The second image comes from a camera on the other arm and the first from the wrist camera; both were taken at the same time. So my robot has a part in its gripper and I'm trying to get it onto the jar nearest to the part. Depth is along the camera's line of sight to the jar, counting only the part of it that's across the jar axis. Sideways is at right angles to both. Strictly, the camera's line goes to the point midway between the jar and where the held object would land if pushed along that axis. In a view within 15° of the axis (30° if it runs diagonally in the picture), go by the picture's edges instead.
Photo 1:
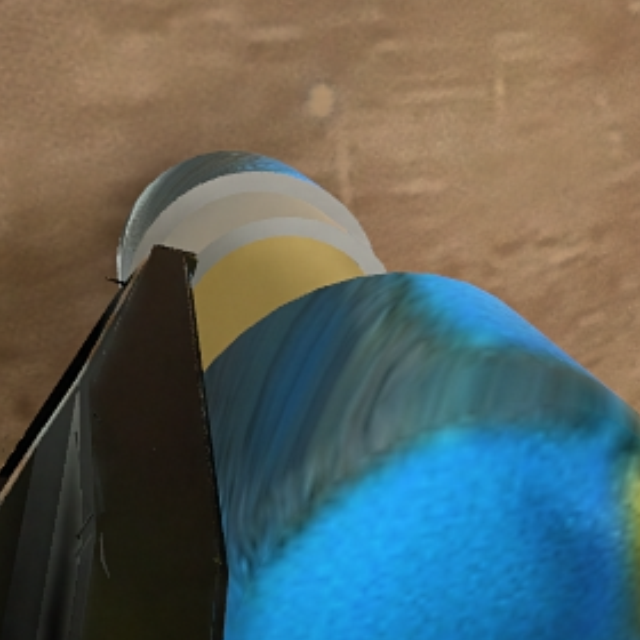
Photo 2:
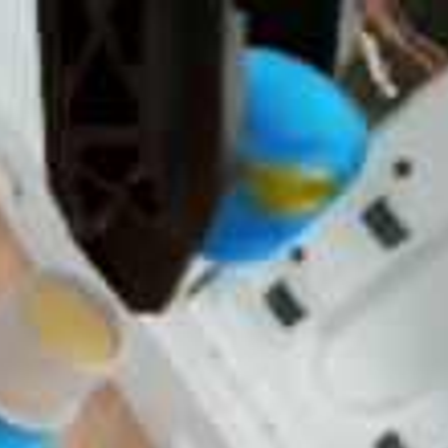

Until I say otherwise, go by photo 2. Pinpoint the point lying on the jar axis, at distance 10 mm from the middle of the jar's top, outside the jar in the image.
(108, 286)
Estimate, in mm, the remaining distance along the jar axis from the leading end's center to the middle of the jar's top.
34.5 mm
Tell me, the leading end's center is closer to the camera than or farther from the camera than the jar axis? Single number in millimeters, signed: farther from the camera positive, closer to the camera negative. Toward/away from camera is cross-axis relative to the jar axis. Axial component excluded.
0.6
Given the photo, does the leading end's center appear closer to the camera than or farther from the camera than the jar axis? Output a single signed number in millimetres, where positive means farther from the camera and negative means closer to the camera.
0.6
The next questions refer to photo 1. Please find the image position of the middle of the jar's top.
(285, 339)
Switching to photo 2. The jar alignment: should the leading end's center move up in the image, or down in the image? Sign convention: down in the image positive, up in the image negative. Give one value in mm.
0.1
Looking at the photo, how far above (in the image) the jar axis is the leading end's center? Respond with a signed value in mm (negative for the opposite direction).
0.1
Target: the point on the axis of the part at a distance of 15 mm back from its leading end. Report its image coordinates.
(266, 130)
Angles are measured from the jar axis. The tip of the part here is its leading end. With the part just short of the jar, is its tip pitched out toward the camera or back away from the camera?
Back away from the camera
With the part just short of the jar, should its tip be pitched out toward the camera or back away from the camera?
Out toward the camera
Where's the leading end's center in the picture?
(206, 195)
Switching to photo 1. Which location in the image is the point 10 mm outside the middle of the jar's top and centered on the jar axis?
(305, 368)
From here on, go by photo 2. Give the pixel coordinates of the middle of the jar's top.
(73, 319)
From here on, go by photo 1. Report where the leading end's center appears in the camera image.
(368, 468)
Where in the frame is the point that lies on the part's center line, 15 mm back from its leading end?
(447, 586)
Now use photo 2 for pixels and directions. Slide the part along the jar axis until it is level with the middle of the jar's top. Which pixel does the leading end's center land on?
(74, 318)
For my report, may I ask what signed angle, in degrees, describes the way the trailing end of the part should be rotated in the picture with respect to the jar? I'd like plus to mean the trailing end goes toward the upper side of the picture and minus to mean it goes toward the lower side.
-5°
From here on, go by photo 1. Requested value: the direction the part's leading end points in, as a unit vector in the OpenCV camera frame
[-0.37, -0.40, 0.84]
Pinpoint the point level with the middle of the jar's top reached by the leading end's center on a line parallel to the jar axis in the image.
(280, 337)
